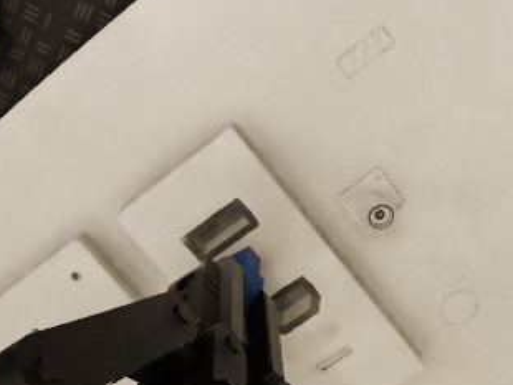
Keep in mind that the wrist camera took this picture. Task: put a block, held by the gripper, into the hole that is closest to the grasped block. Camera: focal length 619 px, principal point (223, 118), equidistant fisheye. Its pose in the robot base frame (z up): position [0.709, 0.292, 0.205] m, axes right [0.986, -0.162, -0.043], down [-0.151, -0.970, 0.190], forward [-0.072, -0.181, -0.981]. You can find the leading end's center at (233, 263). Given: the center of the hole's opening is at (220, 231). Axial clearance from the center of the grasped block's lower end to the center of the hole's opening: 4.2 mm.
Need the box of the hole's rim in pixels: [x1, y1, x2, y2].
[192, 208, 248, 254]

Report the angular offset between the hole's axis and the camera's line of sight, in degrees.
22°

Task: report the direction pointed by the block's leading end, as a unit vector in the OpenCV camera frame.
[0.14, -0.46, 0.88]

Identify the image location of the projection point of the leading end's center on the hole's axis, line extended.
(219, 236)

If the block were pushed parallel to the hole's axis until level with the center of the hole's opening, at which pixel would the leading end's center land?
(233, 258)

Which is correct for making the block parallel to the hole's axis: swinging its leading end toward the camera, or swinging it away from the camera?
away

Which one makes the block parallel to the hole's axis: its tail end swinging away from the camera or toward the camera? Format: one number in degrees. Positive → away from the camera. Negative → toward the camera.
-17

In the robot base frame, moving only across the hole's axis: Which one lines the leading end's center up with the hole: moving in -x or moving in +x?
-x

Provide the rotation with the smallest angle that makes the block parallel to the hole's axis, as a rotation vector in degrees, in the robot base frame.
[-15, 9, 0]

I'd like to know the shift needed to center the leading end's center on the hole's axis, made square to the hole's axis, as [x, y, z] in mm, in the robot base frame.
[-2.8, 10.2, 0.0]

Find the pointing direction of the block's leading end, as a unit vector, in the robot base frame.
[0.15, 0.26, -0.95]

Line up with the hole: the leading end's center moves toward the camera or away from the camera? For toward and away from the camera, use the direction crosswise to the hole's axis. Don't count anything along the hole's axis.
toward

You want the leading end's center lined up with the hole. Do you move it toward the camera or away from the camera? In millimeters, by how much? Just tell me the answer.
toward, 9.2 mm

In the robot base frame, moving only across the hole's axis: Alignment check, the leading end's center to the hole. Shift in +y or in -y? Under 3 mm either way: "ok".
+y

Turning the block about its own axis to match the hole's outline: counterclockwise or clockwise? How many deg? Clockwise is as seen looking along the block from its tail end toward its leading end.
counterclockwise, 1°

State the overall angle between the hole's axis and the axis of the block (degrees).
18°
